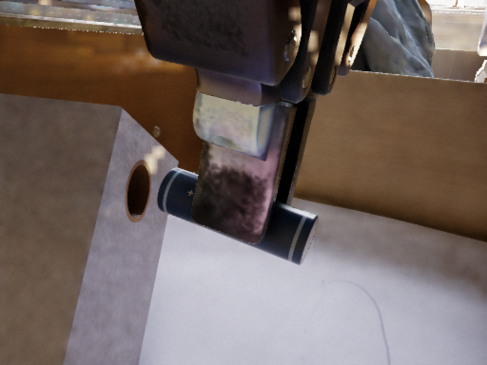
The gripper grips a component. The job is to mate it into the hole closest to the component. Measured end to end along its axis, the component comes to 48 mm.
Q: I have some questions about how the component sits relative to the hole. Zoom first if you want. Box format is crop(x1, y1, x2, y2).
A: crop(60, 30, 330, 300)
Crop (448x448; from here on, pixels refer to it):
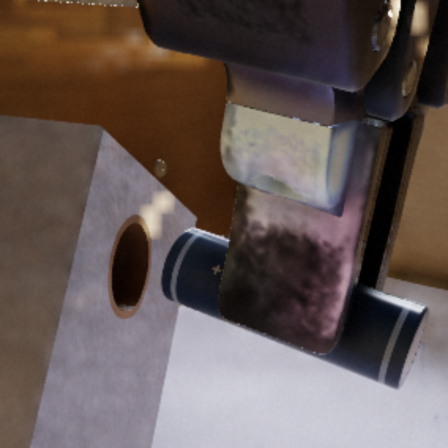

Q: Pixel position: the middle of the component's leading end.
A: [177, 262]

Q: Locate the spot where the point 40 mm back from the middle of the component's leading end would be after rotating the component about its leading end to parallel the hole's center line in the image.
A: [386, 291]

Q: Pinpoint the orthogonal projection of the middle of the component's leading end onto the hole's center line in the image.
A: [176, 274]

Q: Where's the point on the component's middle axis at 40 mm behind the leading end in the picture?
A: [371, 334]

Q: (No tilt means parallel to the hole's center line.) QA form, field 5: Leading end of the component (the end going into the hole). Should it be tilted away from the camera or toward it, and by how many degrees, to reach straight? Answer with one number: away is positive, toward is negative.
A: -9°

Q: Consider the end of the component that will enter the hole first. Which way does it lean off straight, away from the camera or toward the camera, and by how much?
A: Away from the camera, 9°

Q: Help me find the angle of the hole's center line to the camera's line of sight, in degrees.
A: 67°

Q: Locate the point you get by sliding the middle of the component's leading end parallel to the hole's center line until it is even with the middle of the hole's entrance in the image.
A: [131, 256]

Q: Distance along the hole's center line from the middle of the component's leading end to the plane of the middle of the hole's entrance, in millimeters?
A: 9.2 mm

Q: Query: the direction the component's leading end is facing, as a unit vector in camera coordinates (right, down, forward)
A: [-0.90, -0.31, 0.32]

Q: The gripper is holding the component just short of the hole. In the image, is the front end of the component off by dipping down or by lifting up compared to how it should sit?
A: up

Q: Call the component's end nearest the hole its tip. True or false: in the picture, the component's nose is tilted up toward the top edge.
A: True

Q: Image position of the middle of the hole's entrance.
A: [131, 268]
